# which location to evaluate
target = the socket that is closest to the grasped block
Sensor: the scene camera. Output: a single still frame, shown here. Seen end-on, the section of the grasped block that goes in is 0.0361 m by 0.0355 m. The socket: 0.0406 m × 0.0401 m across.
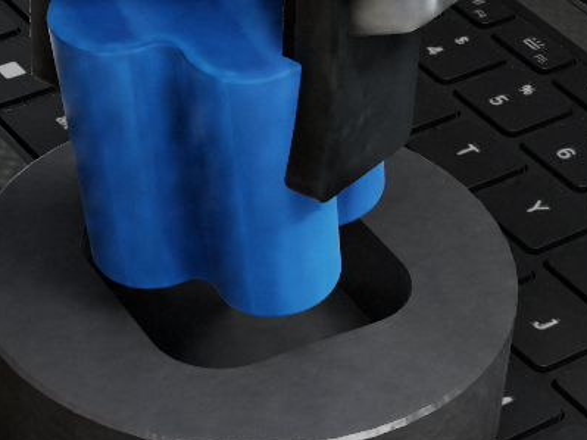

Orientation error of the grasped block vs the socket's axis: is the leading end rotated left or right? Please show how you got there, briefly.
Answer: Leading end at (240, 215)
30 mm back along its center line: (221, 46)
If it were straight, that would be at (248, 32)
The difference has a component of 26.2 px left
At about 7.7 px/mm, that's 26.2 / 7.7 = 3.4 mm
Its back end leans asin(3.4 / 30) = 7° that way, so its leading end points right
So: right

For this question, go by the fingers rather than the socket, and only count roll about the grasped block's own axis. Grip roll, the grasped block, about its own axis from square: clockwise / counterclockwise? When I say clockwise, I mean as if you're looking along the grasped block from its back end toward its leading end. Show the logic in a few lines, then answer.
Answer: Across its leading end, its midline runs from (124, 189) to (359, 241)
Square in the fingers, that would run from (139, 170) to (345, 261)
So it's rolled about 14° counterclockwise
So: counterclockwise

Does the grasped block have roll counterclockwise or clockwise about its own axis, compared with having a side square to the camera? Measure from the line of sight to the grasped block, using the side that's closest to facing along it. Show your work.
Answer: Across its leading end, its midline runs from (124, 189) to (359, 241)
Square to the camera, that would run from (113, 228) to (366, 201)
So it's rolled about 26° clockwise
So: clockwise

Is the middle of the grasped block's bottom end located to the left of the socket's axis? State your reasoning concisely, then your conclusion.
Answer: Leading end at (240, 215), socket at (245, 261)
Gap along the axis ≈ 10.9 mm
Pushed straight in, it lands at (237, 275)
Its miss has a component of 7.7 px left
Scale that way ≈ 6.98 px/mm
Offset = 7.7 / 6.98 = 1.1 mm
So: yes

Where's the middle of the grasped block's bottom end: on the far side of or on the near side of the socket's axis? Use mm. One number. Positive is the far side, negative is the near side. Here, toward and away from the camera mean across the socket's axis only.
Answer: -3.4

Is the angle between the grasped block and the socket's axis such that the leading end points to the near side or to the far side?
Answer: far side

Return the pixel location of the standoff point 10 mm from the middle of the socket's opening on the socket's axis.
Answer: (248, 205)

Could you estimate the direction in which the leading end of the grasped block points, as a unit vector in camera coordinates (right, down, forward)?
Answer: [0.03, 0.68, 0.73]
